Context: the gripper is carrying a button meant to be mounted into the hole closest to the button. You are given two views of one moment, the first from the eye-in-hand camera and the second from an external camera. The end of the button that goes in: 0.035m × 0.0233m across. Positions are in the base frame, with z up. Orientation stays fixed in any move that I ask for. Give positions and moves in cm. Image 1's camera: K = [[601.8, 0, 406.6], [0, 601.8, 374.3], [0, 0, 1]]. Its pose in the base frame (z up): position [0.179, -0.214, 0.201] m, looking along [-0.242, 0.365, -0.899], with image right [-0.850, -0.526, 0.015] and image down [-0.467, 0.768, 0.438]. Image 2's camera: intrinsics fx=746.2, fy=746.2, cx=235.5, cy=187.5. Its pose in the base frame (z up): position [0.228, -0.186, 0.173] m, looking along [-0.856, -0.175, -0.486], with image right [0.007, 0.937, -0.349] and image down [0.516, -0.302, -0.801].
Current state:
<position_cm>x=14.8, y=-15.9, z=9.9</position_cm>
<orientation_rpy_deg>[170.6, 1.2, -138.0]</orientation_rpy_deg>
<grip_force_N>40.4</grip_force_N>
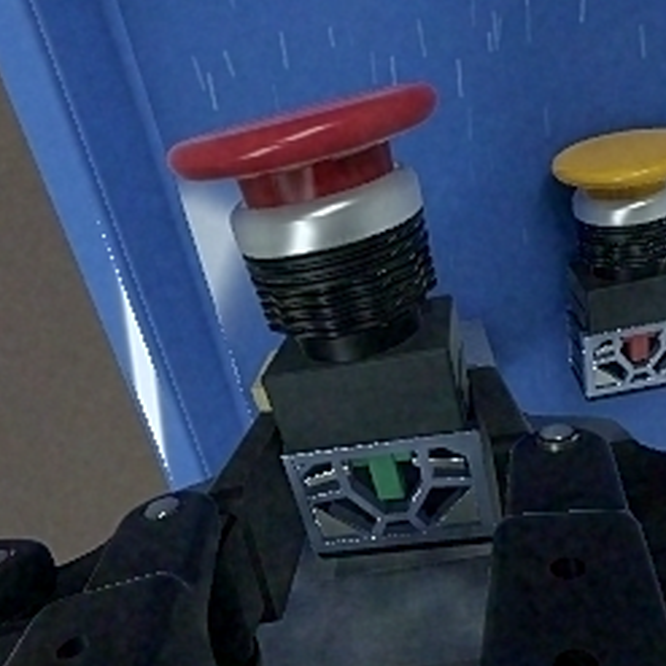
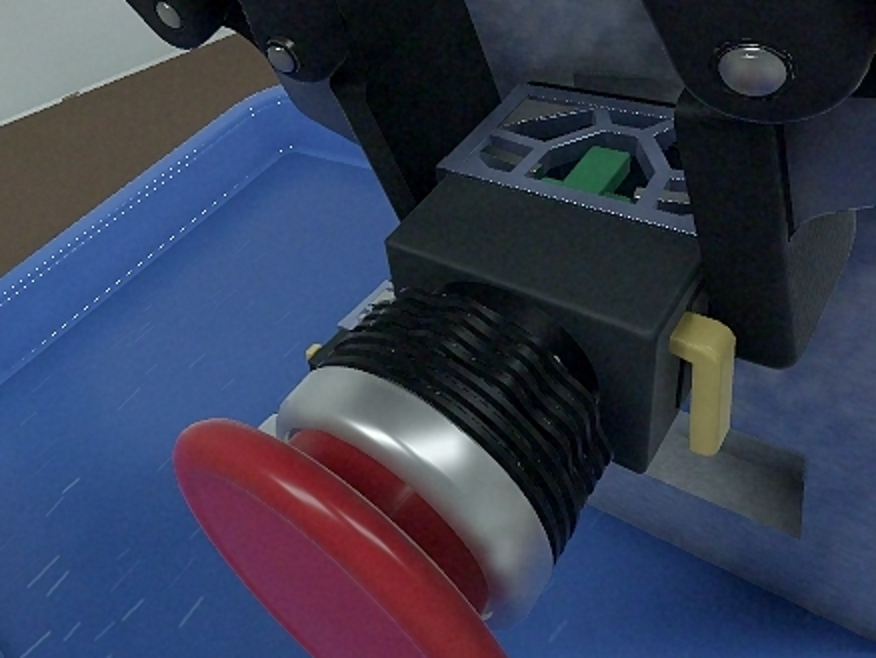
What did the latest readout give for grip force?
40.4 N
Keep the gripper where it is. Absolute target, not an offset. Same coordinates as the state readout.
x=14.8, y=-15.9, z=9.9
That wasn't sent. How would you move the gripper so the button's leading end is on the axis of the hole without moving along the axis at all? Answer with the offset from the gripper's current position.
x=0.1, y=0.1, z=0.2
